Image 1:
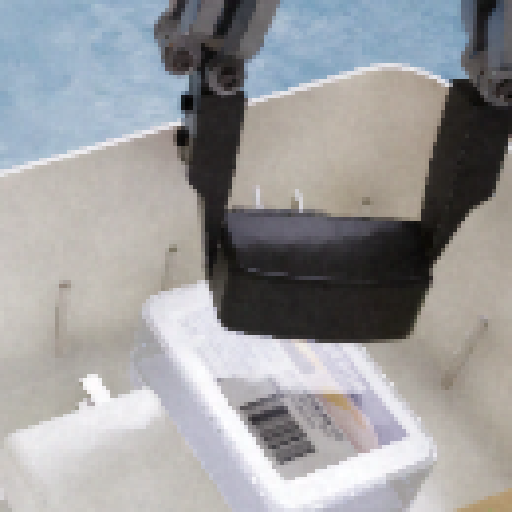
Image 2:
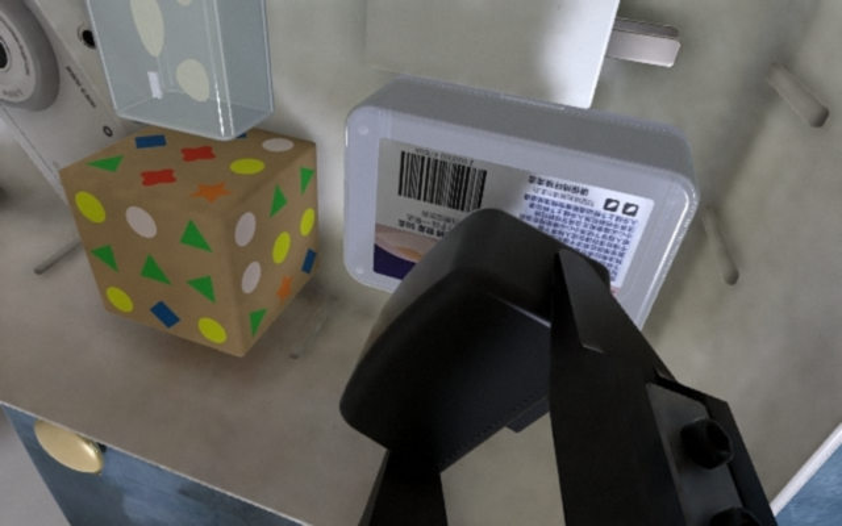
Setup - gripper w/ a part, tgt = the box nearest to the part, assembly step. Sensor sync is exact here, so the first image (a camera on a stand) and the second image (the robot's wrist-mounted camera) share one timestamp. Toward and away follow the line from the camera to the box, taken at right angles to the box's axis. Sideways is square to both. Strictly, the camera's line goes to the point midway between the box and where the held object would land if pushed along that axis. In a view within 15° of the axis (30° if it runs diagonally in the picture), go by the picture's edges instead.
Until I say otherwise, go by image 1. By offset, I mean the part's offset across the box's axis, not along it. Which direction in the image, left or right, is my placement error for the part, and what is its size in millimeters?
Left, 0.6 mm
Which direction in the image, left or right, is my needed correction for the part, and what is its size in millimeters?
Right, 0.6 mm
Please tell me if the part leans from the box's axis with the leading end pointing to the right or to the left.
right
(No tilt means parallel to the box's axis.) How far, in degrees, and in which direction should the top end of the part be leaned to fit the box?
2° to the right
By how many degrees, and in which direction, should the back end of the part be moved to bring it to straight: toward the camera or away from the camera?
5°, toward the camera
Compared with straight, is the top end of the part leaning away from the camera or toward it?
Away
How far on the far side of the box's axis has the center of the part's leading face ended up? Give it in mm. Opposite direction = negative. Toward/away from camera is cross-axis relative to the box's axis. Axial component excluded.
0.3
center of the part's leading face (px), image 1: [308, 307]
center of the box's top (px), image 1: [286, 375]
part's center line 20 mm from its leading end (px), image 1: [325, 256]
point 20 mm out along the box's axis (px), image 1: [301, 334]
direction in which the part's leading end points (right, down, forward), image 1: [-0.05, 0.68, 0.73]
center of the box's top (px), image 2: [492, 239]
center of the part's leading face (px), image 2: [464, 310]
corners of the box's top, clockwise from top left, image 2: [342, 100], [711, 180], [626, 364], [341, 280]
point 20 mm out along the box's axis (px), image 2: [474, 281]
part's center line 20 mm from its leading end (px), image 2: [446, 377]
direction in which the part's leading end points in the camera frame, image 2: [0.24, -0.60, 0.76]
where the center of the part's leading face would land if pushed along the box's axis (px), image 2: [494, 239]
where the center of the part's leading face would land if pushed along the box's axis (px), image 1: [284, 374]
